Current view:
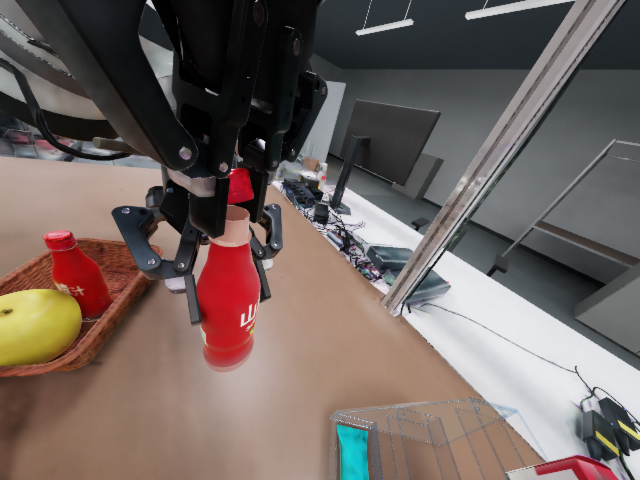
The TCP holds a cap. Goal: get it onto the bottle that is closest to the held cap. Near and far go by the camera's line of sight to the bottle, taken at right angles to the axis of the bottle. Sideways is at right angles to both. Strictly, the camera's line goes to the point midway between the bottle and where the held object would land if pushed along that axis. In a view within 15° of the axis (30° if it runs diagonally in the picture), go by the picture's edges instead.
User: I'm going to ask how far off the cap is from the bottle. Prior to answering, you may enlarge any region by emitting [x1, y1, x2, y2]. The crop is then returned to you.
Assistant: [180, 150, 280, 250]
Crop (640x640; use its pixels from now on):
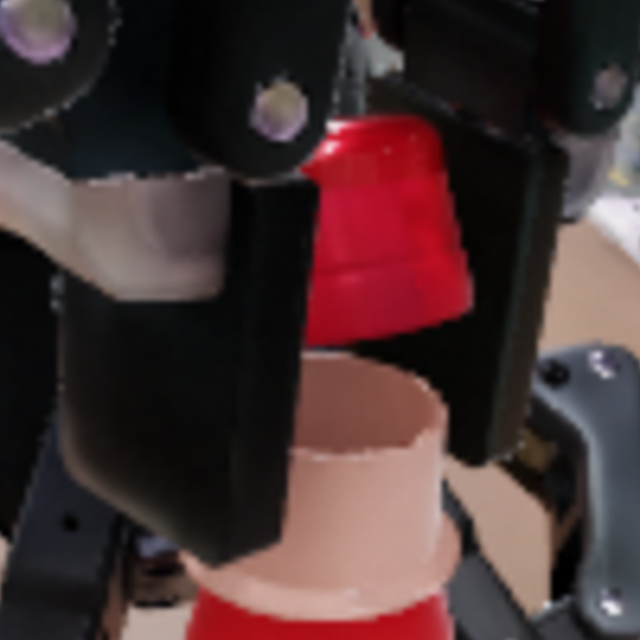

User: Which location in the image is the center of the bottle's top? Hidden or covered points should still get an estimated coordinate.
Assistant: (328,400)

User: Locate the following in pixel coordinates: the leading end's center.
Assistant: (332,321)

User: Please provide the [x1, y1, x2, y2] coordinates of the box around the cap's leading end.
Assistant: [178, 295, 474, 352]

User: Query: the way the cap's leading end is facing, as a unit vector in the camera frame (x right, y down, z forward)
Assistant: [0.07, 0.92, 0.39]

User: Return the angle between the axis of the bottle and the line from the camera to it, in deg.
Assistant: 63°

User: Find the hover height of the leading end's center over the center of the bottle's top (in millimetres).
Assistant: 9 mm

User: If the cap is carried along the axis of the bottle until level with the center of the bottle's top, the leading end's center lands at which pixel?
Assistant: (330,400)

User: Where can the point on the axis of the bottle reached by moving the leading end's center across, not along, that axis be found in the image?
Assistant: (330,321)

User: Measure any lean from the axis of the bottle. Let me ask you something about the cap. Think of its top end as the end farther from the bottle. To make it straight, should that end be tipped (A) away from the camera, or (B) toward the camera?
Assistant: B

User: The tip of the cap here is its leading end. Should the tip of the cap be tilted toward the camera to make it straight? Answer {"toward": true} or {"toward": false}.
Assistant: {"toward": false}

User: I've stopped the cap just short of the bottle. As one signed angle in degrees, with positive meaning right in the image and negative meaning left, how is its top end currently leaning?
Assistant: -14°

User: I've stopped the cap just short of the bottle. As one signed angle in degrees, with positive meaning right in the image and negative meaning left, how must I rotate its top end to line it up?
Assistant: 14°
